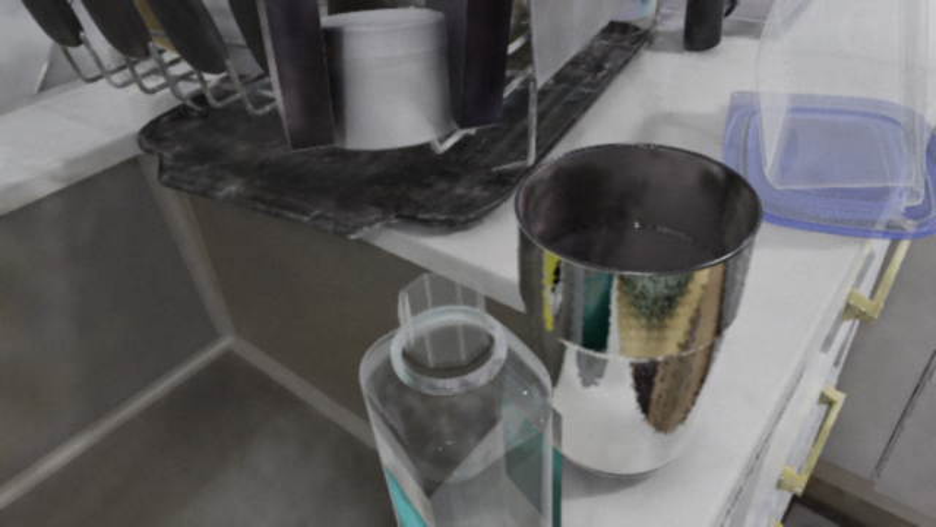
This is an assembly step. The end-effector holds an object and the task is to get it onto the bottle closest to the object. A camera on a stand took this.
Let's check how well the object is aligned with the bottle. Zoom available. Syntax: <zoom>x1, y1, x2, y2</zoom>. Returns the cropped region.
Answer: <zoom>180, 30, 670, 520</zoom>
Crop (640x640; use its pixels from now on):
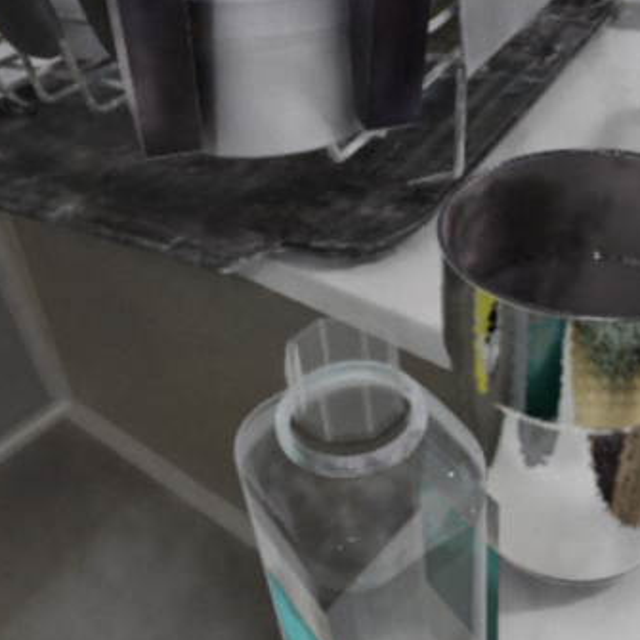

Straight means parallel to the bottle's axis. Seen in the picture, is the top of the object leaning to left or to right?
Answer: right

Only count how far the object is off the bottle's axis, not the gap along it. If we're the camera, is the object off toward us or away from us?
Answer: away from us

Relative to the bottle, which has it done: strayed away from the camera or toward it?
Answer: away

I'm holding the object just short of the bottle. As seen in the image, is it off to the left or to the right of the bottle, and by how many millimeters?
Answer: To the left, 4.7 mm

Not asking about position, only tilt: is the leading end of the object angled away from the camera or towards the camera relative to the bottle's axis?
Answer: Towards

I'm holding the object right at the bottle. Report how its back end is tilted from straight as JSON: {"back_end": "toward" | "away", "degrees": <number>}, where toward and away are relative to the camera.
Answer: {"back_end": "away", "degrees": 10}
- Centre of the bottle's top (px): [341, 350]
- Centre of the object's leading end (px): [274, 132]
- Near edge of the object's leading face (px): [276, 157]
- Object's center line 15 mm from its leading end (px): [260, 15]
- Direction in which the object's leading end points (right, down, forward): [0.06, 0.89, 0.46]
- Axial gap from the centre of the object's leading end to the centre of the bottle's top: 32.7 mm
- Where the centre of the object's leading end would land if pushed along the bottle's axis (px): [306, 321]
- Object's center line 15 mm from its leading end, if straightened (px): [255, 21]
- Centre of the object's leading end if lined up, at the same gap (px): [314, 155]
